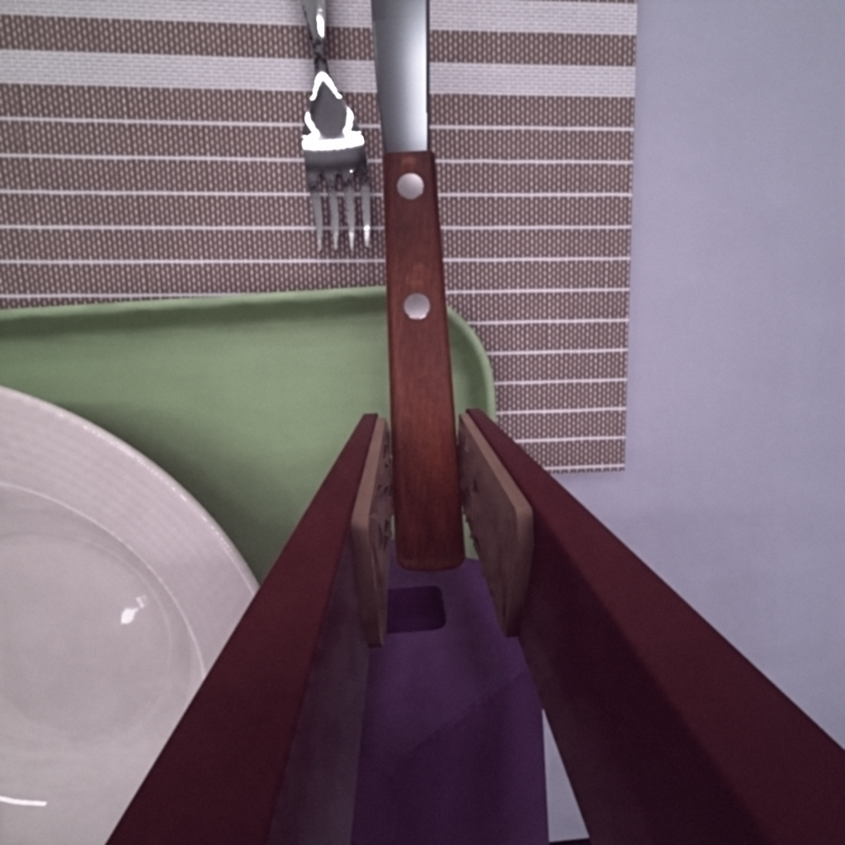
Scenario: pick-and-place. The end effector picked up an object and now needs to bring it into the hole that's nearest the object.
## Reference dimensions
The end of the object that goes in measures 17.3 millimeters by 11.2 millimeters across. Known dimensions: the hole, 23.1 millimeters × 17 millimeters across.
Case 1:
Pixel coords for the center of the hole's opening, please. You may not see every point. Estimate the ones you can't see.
(402, 607)
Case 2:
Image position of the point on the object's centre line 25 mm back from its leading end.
(425, 465)
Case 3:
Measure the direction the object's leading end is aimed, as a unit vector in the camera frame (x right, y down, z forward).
[0.05, 1.00, 0.00]
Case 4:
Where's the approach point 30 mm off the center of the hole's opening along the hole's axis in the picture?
(393, 501)
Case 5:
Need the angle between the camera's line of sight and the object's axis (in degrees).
64°
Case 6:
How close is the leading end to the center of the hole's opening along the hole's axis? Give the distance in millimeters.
15 mm
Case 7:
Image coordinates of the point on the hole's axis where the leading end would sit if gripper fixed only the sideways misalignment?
(398, 555)
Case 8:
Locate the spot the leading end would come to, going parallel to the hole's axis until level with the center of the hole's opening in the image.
(435, 621)
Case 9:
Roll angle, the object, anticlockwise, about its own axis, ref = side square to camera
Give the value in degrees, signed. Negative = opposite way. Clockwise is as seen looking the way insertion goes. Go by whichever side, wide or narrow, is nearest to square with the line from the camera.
-1
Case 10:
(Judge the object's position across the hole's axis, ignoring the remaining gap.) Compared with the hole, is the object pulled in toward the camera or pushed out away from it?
Pulled in
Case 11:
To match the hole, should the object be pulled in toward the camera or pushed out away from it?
Pushed out
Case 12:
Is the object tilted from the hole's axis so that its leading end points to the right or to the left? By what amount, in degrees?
left, 2°
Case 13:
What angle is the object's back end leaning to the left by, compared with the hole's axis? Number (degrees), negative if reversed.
-2
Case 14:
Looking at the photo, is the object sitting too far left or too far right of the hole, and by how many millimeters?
Too far right, 8 mm
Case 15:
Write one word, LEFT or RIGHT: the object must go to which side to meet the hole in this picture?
LEFT
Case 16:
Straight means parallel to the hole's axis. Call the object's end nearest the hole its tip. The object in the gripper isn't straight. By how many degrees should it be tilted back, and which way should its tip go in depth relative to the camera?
5°, tip away from the camera
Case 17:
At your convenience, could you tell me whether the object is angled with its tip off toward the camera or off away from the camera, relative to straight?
Toward
